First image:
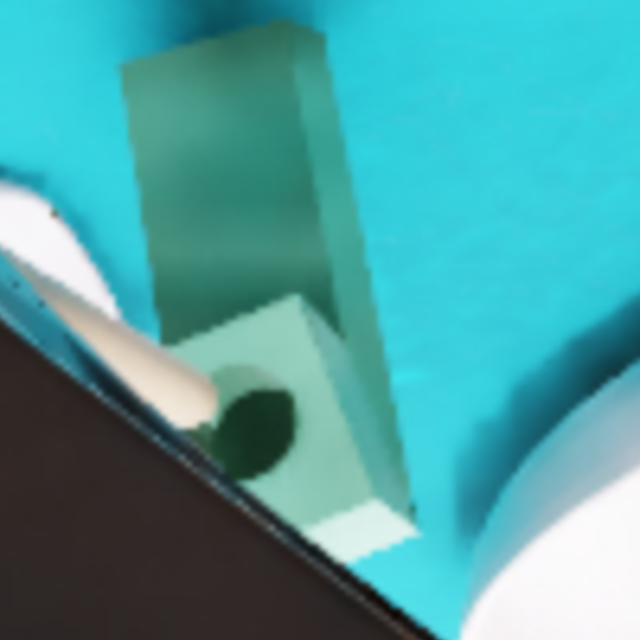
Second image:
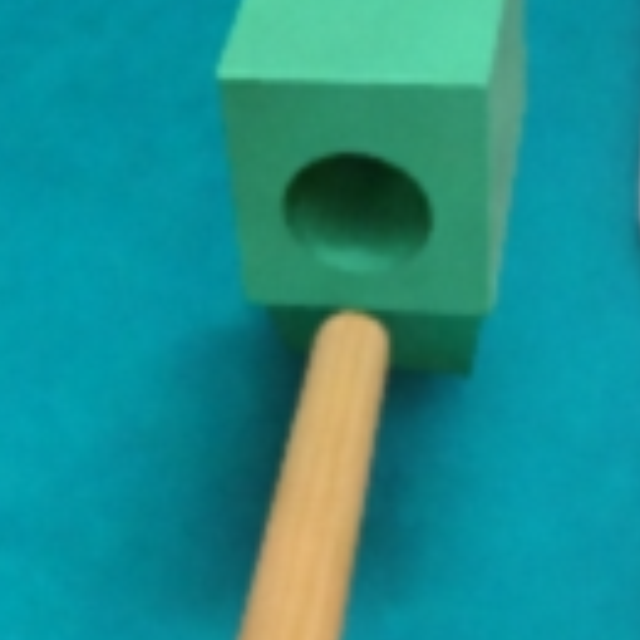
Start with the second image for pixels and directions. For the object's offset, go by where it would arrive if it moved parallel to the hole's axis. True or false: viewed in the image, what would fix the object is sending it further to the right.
False

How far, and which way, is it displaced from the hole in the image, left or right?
1.8 mm right

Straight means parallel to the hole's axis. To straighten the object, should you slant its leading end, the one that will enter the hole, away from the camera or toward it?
toward

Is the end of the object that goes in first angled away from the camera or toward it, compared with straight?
away
